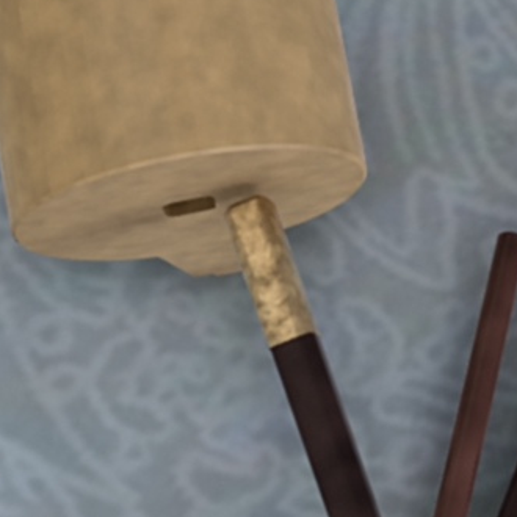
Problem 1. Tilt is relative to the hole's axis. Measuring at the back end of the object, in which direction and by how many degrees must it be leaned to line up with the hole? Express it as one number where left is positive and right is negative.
+8°

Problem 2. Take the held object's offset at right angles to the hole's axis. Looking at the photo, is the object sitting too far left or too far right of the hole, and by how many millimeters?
Too far right, 8.2 mm

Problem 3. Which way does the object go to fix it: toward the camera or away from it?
Away from the camera, 5.1 mm.
